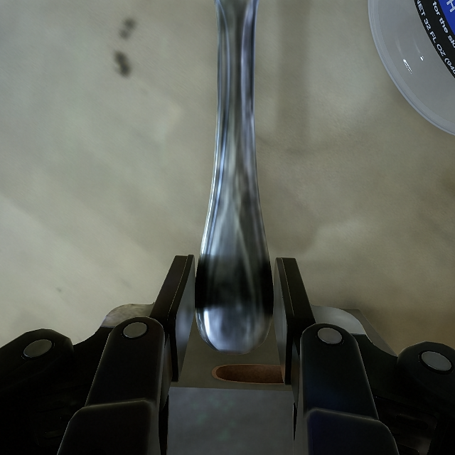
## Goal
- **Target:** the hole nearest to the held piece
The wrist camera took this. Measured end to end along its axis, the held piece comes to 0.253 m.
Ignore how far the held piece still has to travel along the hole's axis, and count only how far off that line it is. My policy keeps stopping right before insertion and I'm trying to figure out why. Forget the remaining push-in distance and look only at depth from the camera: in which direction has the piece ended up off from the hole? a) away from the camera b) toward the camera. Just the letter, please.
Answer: a
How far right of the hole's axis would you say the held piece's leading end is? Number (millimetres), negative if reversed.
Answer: -9.9
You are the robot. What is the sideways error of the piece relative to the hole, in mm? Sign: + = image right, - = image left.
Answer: -9.9 mm
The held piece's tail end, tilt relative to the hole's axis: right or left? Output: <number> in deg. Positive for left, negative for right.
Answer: -1
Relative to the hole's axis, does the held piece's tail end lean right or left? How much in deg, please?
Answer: Right, 1°
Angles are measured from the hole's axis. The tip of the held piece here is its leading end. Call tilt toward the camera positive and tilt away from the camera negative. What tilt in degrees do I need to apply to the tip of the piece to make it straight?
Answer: -3°
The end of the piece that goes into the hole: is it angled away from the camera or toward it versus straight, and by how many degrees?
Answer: Toward the camera, 3°
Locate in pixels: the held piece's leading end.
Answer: [232, 354]
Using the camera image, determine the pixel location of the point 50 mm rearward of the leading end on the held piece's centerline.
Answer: [235, 217]
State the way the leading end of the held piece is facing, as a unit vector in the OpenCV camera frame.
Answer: [-0.01, 0.99, 0.13]
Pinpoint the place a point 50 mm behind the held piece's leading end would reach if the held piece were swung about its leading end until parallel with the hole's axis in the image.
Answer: [233, 218]
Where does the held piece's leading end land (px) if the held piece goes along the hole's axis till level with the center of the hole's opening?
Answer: [232, 370]
